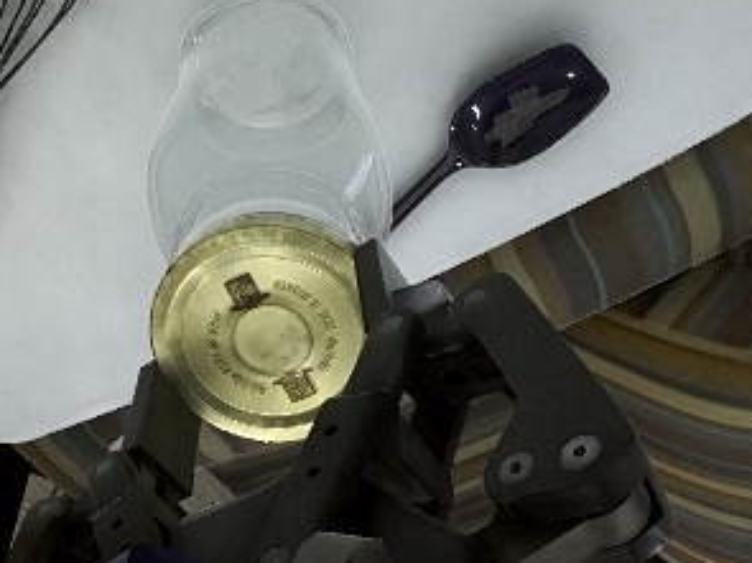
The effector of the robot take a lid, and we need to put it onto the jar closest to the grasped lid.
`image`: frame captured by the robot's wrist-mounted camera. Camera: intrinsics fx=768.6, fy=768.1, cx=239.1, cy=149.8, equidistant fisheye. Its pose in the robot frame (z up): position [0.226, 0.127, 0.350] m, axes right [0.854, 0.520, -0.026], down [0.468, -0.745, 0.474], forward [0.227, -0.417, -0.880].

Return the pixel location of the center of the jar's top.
(271, 282)

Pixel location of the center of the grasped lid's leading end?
(274, 324)

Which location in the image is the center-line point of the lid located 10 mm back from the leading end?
(269, 340)

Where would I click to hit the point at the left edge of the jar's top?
(170, 283)

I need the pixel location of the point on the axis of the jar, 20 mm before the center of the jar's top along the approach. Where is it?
(272, 327)

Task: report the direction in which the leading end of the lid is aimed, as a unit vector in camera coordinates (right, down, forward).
[0.15, -0.22, 0.96]

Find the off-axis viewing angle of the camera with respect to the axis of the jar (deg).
38.2 degrees

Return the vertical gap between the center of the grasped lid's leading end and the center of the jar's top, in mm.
18.5 mm

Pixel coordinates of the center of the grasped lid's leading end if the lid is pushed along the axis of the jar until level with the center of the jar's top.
(273, 282)

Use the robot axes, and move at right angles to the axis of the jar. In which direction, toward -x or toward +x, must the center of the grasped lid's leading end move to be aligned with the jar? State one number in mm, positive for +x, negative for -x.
-0.6

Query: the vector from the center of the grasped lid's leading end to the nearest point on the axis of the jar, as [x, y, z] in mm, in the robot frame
[-0.6, -0.2, 0.0]

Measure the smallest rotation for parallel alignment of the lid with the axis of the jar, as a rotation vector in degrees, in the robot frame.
[9, 14, 0]

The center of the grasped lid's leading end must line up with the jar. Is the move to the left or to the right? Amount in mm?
left, 0.6 mm

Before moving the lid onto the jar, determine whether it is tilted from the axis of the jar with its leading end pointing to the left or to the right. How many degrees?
right, 6.9 degrees

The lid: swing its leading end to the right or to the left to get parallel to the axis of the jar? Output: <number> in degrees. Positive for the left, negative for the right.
6.9

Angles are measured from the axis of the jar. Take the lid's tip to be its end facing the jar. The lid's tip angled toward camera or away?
away
